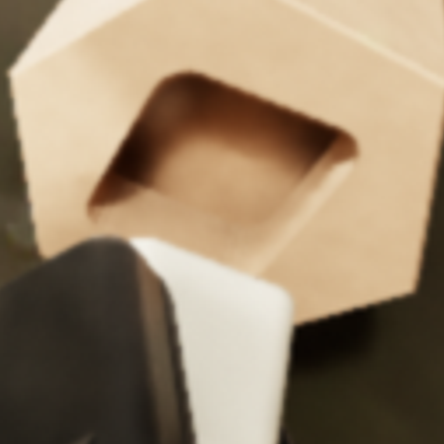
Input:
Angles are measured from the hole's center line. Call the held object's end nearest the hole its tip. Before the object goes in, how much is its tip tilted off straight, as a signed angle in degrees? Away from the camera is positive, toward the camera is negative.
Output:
-4°
